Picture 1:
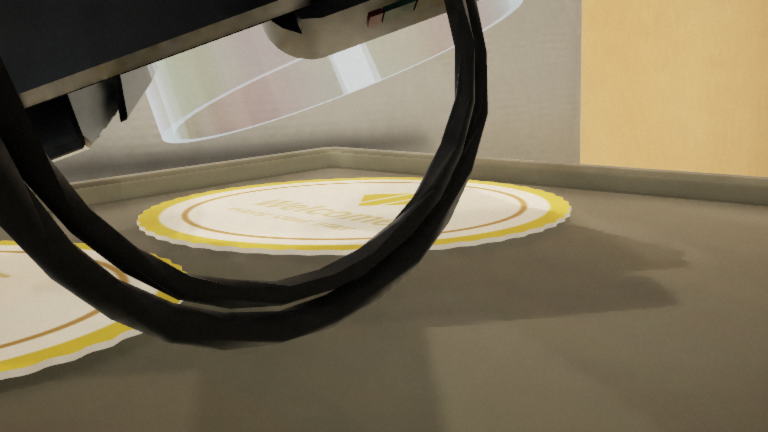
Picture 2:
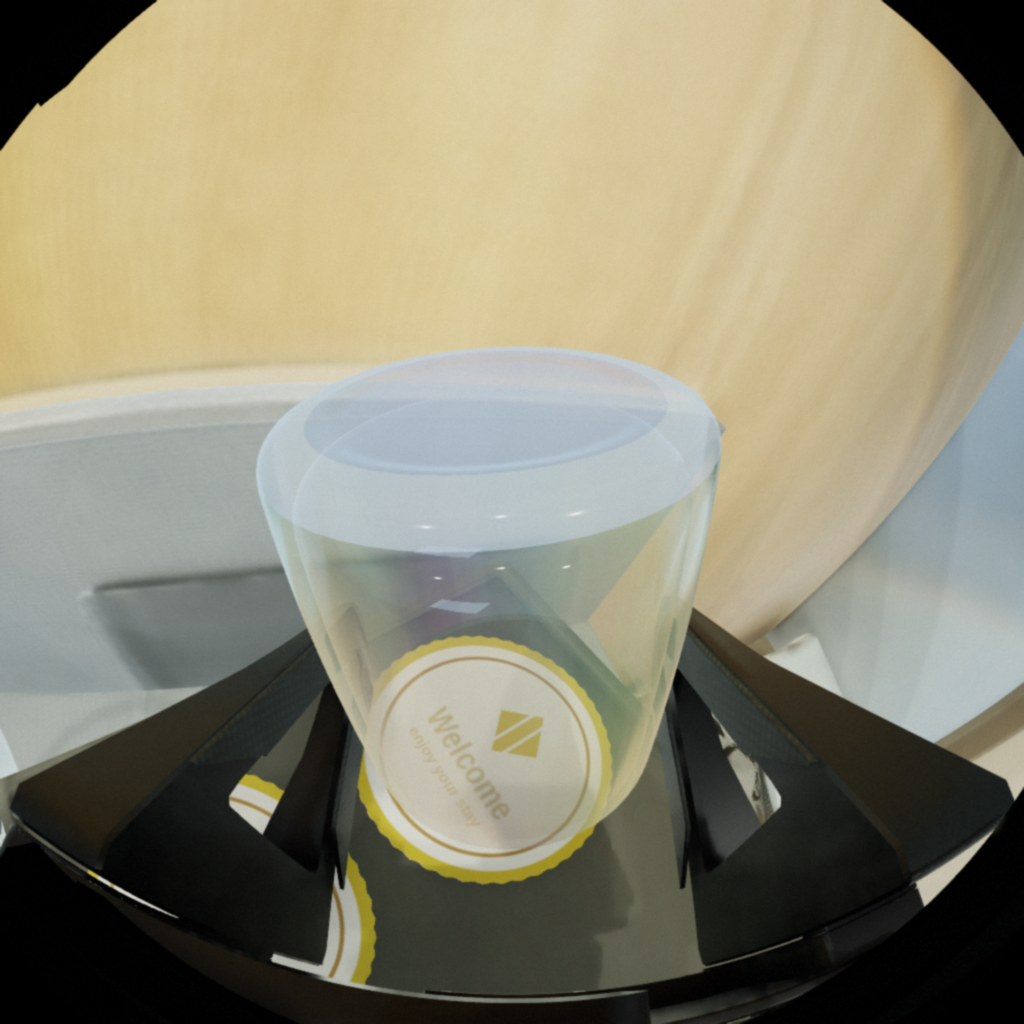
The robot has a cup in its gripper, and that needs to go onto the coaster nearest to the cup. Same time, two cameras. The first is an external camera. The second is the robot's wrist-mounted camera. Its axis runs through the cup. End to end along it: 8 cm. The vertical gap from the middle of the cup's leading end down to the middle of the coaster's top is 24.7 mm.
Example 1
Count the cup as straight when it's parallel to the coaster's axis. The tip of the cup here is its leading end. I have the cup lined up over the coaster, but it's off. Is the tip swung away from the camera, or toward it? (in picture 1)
Toward the camera.

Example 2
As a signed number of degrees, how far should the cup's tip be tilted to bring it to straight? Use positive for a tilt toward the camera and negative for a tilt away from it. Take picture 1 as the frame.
-10.0°

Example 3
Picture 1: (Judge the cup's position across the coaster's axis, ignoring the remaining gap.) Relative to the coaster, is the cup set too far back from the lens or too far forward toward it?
Too far back from the lens, 3 mm.

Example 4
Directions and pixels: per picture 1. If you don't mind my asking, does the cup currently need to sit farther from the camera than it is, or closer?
closer
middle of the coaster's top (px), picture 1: (355, 206)
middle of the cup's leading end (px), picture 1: (344, 72)
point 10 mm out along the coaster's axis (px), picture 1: (353, 153)
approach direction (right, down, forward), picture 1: [0.02, 0.98, 0.17]
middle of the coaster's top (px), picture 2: (489, 751)
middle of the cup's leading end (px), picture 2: (510, 713)
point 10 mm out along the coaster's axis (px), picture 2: (498, 741)
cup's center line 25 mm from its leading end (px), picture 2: (504, 651)
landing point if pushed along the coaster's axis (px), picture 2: (486, 740)
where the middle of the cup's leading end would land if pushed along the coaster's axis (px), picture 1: (348, 203)

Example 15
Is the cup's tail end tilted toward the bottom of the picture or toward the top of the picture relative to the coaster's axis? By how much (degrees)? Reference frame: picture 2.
11.3° up

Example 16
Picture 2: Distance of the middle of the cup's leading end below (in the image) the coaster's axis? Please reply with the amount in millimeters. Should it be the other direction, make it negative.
-3
